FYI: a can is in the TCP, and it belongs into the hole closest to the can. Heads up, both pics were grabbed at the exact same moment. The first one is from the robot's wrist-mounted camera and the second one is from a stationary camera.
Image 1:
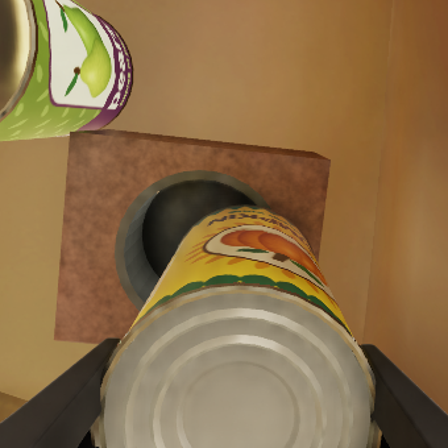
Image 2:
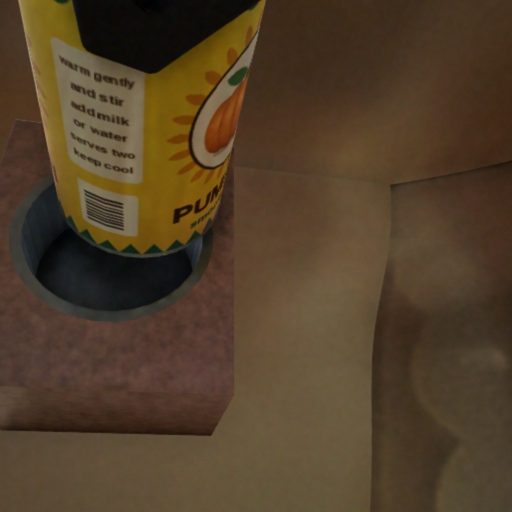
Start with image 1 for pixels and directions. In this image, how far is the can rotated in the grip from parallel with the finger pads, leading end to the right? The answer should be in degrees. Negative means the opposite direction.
0

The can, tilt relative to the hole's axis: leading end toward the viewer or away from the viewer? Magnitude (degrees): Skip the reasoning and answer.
0 degrees

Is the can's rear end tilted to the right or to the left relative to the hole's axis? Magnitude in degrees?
0 degrees

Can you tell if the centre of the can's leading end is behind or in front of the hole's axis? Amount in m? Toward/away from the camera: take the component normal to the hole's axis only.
0.0050 m behind

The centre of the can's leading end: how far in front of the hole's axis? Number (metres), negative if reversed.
-0.0050

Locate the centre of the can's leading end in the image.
[244, 276]

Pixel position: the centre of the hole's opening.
[200, 254]

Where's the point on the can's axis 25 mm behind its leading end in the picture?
[243, 301]

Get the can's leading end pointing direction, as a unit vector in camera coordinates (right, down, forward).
[-0.04, -0.08, 1.00]

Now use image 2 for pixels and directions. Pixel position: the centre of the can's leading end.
[141, 190]

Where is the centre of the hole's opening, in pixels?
[115, 232]

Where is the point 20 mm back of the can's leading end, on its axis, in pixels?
[142, 149]

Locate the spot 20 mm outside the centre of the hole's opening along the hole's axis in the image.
[114, 193]

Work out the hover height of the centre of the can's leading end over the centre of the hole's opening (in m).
0.0009

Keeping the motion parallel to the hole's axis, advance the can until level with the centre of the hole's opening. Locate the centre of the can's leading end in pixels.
[141, 192]

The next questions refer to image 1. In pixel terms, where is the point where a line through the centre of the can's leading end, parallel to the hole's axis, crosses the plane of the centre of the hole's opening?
[244, 275]
